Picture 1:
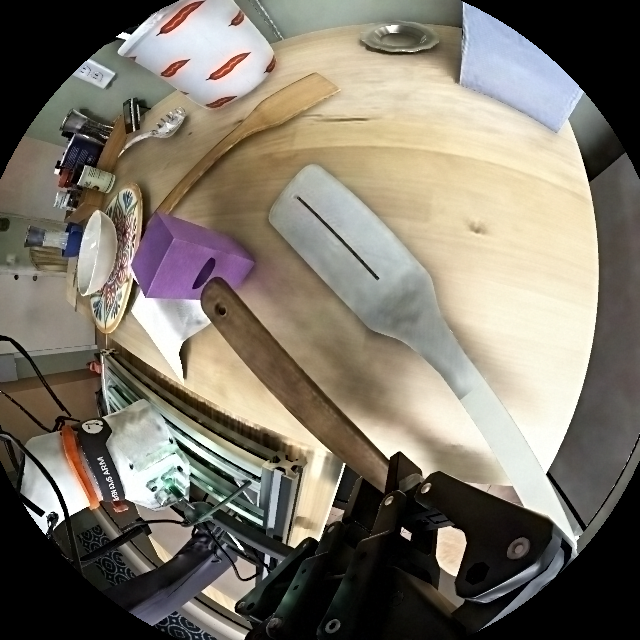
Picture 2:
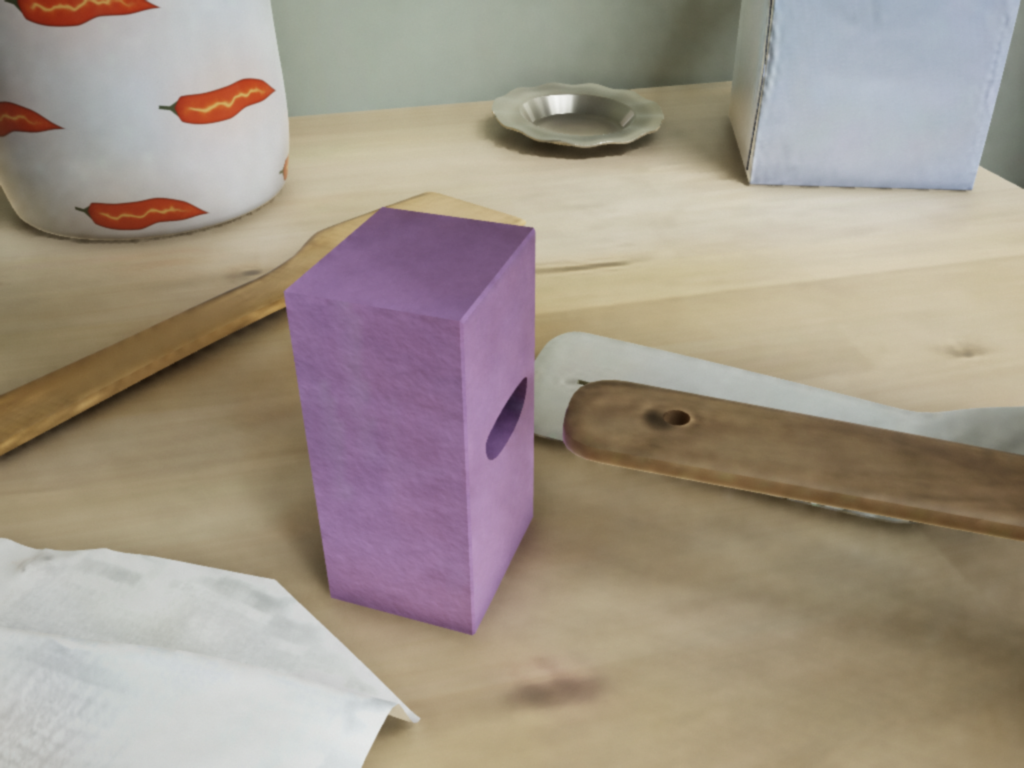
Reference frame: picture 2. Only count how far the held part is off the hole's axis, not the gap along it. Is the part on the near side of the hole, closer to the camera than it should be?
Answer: Yes
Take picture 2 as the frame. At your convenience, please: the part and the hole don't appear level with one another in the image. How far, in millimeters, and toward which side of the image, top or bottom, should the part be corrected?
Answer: Toward the bottom, 4 mm
